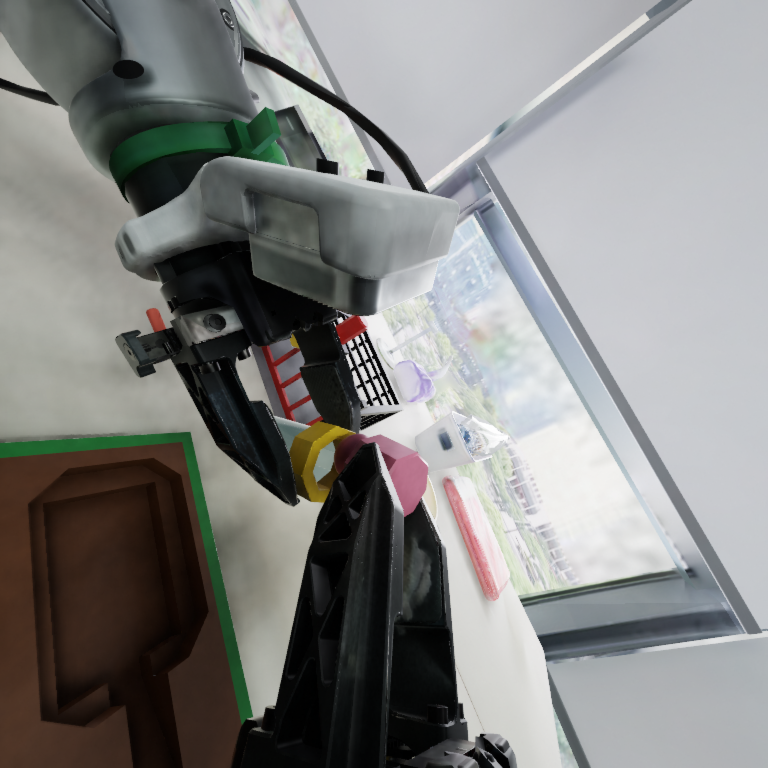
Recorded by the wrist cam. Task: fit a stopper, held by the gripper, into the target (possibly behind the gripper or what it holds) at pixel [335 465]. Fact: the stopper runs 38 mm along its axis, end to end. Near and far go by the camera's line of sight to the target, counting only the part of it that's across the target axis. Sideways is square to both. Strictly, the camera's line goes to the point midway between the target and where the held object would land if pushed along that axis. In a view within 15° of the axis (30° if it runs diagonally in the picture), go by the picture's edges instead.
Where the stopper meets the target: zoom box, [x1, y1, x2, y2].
[300, 340, 470, 510]
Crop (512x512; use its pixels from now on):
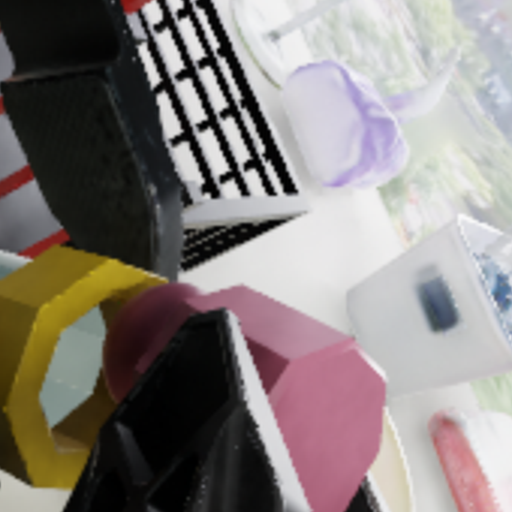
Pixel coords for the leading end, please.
x=150, y=340
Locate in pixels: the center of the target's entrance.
x=106, y=377
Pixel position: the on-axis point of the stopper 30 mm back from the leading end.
x=278, y=420
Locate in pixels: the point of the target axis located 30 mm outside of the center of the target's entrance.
x=255, y=434
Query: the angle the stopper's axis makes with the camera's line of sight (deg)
43°
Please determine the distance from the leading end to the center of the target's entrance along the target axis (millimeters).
3.1 mm
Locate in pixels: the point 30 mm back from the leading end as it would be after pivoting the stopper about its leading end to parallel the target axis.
x=303, y=390
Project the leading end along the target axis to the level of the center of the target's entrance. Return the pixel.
x=137, y=335
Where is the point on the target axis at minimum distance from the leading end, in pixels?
x=120, y=382
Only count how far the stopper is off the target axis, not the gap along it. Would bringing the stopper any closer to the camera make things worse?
No
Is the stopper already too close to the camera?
No
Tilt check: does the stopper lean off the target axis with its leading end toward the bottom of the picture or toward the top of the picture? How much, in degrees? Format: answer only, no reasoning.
up, 9°
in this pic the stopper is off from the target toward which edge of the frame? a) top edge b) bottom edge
a
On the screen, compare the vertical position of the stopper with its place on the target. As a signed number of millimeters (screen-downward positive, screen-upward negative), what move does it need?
+7.6 mm
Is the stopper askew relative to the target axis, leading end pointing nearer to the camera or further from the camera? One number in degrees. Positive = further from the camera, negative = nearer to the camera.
+5
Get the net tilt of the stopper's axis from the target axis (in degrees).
11°
